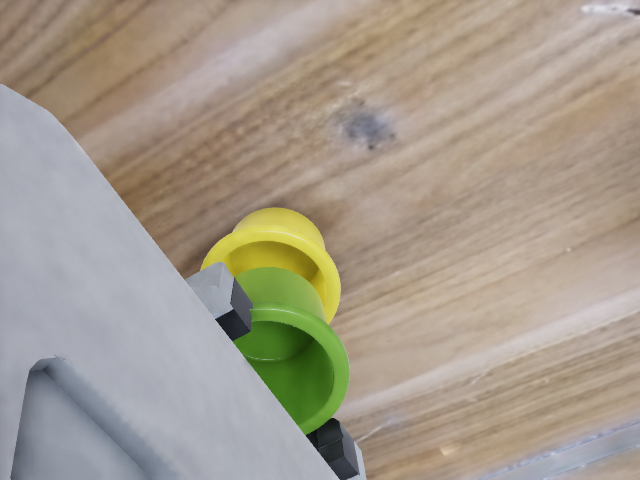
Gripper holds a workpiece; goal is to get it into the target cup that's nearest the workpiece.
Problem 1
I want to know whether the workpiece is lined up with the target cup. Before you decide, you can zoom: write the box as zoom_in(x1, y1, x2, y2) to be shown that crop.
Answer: zoom_in(160, 180, 410, 430)
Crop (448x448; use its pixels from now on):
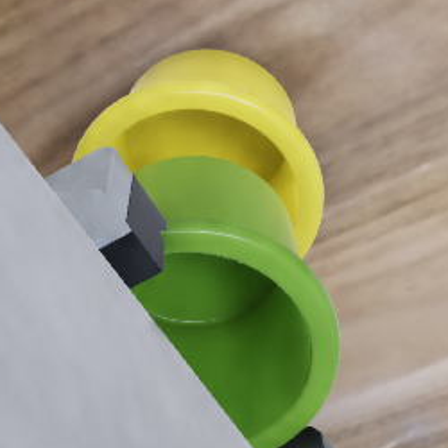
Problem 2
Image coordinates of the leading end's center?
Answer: (195, 242)
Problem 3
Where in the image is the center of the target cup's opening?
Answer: (195, 203)
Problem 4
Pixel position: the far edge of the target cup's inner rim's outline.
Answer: (179, 286)
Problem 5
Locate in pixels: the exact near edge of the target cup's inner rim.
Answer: (212, 111)
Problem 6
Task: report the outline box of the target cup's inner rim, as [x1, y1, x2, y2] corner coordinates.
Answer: [92, 109, 298, 288]
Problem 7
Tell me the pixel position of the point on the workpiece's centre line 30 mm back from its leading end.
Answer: (189, 335)
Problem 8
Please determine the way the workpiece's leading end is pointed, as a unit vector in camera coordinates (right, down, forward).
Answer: [-0.05, -0.41, 0.91]
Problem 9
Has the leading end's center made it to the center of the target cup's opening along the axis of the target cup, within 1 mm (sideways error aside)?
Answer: No
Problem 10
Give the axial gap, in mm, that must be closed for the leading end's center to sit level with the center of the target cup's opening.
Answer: 17.0 mm
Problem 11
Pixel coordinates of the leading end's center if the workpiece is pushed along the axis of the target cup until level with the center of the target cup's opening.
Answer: (203, 198)
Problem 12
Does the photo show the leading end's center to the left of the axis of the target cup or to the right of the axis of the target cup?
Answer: Right
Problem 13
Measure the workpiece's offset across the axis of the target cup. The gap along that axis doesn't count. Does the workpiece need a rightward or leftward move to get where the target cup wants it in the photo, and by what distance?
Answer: Leftward, 1.5 mm
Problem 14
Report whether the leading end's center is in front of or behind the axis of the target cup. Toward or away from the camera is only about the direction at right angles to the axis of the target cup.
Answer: In front
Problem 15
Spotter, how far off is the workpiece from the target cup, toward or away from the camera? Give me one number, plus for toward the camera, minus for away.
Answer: +1.5 mm
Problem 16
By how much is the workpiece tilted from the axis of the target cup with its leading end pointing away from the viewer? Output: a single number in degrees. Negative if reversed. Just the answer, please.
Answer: 2
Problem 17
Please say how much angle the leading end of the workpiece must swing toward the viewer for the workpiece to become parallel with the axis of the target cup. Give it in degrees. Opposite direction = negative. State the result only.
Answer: 2
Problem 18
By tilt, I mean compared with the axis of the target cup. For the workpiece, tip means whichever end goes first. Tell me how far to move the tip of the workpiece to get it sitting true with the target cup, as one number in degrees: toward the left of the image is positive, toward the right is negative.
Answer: -3°
